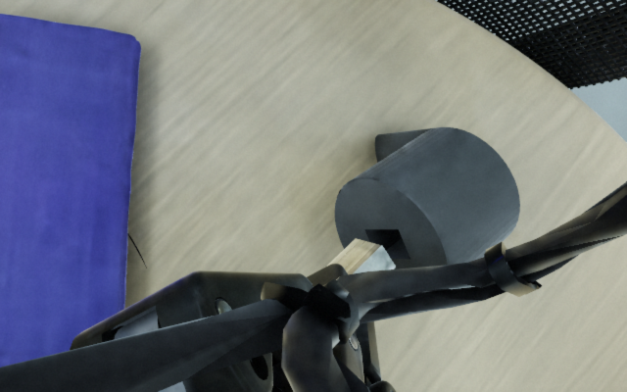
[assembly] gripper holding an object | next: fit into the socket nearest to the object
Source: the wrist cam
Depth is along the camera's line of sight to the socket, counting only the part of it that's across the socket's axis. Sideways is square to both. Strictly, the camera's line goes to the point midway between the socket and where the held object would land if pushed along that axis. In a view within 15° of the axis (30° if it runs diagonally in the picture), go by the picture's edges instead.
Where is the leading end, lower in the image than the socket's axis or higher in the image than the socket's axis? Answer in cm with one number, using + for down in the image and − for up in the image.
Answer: 0.0

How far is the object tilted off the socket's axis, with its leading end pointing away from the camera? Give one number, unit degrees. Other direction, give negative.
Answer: -13

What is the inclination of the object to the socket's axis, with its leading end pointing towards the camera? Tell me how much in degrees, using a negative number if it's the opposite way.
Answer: 13

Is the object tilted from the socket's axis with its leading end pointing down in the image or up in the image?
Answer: up

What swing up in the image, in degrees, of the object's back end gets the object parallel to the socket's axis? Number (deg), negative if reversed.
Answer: 7

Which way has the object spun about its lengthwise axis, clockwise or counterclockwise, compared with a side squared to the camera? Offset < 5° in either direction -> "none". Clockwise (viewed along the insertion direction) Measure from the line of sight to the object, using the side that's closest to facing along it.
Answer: clockwise

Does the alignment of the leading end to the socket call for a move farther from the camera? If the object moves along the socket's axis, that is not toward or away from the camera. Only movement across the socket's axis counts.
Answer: yes

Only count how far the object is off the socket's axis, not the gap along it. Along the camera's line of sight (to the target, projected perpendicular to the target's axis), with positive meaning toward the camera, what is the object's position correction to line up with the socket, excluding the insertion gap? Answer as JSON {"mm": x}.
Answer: {"mm": -3}

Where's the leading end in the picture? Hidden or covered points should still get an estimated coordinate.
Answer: (375, 251)

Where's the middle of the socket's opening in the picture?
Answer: (387, 244)

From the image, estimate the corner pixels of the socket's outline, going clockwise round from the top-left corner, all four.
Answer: (364, 229), (399, 229), (410, 259), (376, 257)

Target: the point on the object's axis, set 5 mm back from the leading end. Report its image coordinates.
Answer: (366, 261)

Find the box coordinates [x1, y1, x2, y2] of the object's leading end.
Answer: [356, 237, 396, 266]

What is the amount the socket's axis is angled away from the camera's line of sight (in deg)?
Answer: 53°

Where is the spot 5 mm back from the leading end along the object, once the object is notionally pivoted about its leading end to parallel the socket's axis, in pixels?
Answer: (366, 258)

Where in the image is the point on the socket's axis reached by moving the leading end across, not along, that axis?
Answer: (371, 255)

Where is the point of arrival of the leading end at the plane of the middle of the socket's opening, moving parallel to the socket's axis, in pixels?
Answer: (391, 239)
